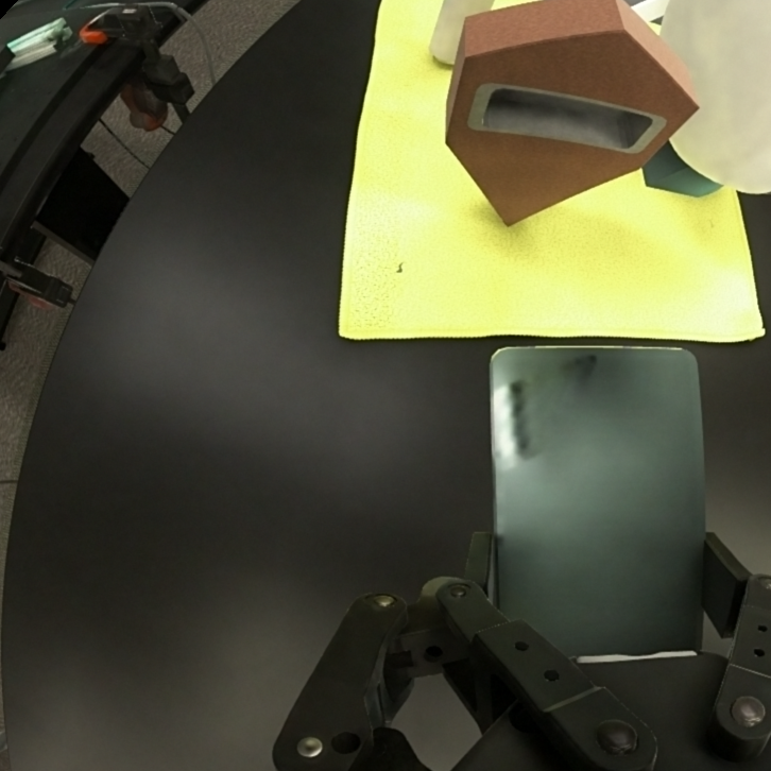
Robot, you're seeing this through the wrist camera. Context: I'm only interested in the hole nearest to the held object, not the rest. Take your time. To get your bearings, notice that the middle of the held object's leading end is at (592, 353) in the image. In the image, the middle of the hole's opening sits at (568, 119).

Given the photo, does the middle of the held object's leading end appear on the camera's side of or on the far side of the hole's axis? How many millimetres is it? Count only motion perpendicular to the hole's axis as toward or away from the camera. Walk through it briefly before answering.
Leading end at (592, 353), hole at (568, 119)
Gap along the axis ≈ 116.8 mm
Pushed straight in, it lands at (566, 102)
Its miss has a component of 17.2 px towards the camera
Scale that way ≈ 1.36 px/mm
Offset = 17.2 / 1.36 = 12.6 mm
=> camera's side, 12.6 mm

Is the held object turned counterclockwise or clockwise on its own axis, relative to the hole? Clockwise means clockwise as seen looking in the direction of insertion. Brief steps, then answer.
Across its leading end, its midline runs from (496, 354) to (681, 355)
Matched to the hole, that would run from (499, 348) to (671, 360)
So it's rolled about 14° counterclockwise
=> counterclockwise

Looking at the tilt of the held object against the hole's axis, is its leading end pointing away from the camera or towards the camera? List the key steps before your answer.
If it were straight, the held object would be seen about 78° from end-on
It's seen about 74° from end-on
Its back end leans 78 - 74 = 4° towards the camera, so its leading end points away from the camera
=> away
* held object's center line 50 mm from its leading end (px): (598, 494)
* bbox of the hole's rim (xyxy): [480, 87, 656, 150]
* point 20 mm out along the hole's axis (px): (573, 151)
